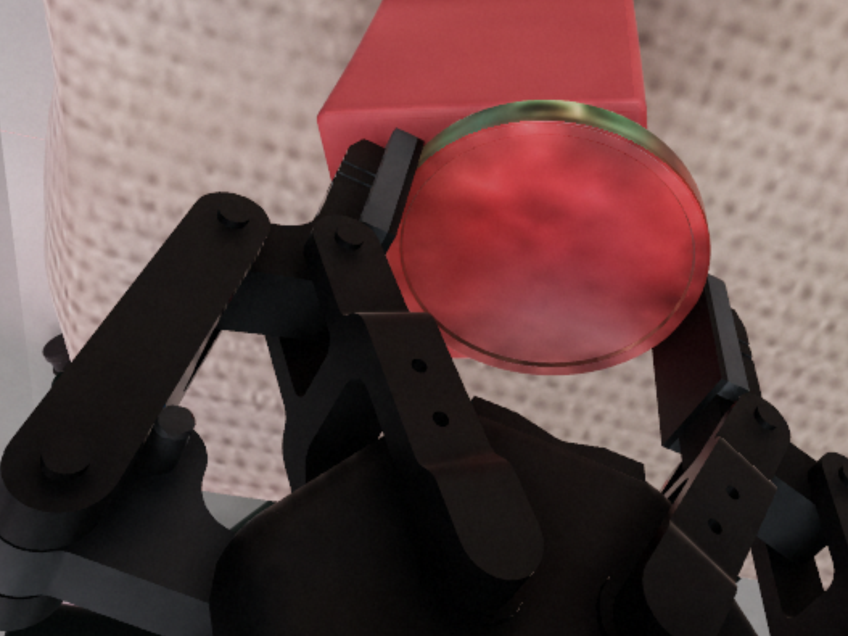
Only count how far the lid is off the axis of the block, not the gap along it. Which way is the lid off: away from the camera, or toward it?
toward
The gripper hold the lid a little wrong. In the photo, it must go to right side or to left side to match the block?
Left side
